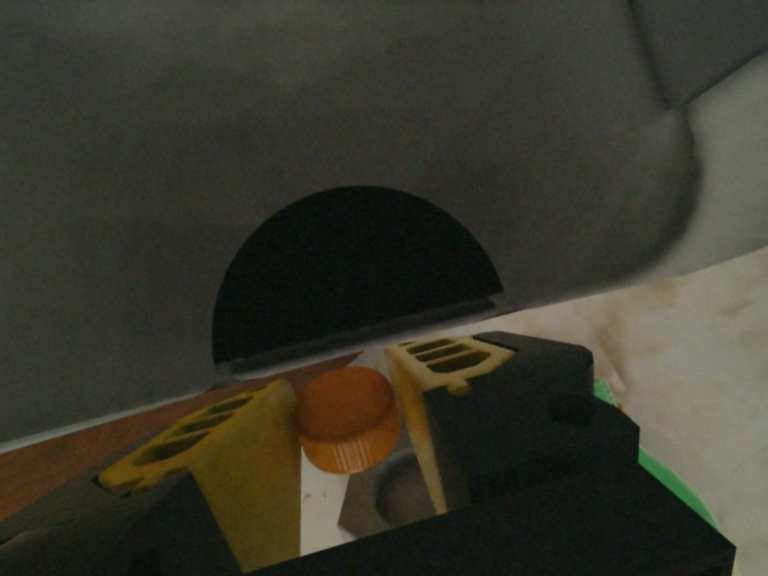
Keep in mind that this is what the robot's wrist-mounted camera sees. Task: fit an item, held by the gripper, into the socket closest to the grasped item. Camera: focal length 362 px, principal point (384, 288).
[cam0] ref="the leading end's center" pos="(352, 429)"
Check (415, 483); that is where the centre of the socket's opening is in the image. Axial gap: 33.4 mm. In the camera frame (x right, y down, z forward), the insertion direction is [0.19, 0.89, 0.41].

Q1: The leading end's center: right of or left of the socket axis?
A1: Left
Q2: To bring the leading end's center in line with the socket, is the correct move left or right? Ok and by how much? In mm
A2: 15 mm right
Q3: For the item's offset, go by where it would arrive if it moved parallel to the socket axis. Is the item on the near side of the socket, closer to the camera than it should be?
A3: Yes
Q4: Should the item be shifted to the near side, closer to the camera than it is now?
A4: No
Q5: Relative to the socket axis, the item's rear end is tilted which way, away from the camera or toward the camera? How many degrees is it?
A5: 2.9° toward
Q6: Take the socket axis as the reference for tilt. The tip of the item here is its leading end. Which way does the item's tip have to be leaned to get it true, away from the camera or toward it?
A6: Toward
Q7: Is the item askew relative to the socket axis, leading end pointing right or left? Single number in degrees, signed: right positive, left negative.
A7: -0.4
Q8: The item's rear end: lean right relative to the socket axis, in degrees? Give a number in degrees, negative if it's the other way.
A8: 0.4
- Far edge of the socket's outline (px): (403, 448)
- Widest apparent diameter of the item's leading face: 103 px
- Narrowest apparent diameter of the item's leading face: 77 px
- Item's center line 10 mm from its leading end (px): (344, 405)
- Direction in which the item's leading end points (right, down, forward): [0.18, 0.87, 0.46]
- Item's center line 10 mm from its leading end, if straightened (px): (344, 403)
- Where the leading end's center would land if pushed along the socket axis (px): (374, 500)
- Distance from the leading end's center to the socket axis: 15 mm
